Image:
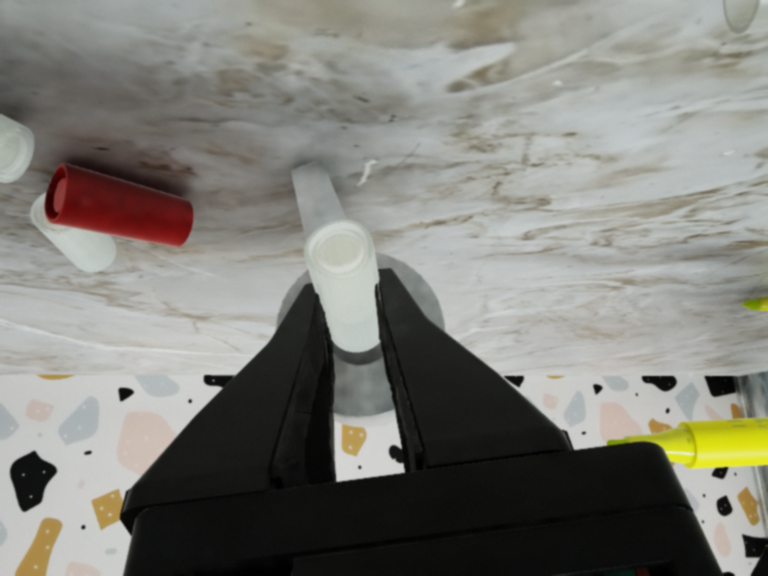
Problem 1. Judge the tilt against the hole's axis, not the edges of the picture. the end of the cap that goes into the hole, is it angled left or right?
right

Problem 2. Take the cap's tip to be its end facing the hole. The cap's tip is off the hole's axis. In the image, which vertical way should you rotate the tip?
Up

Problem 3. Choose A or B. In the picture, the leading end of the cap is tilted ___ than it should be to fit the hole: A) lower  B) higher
A

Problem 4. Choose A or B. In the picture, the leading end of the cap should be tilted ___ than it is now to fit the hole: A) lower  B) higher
B
